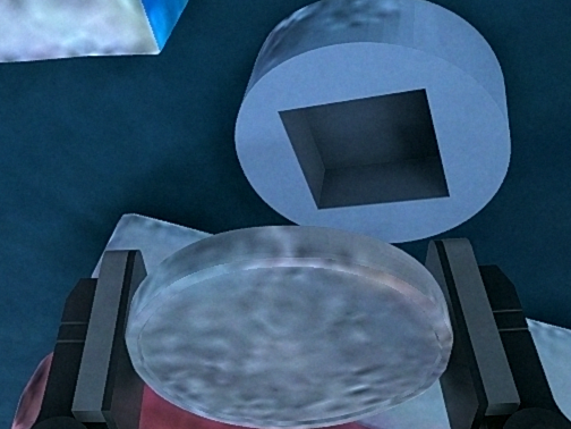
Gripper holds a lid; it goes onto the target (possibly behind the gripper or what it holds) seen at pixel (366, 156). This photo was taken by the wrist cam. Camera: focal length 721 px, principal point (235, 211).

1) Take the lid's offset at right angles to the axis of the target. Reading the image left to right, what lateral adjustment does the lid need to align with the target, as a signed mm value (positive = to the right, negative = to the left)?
+10 mm

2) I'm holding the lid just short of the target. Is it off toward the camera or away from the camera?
It's off away from the camera.

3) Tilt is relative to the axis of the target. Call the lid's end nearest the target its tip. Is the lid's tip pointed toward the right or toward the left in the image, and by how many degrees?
Toward the left, 11°

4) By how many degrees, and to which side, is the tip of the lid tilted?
11° to the left
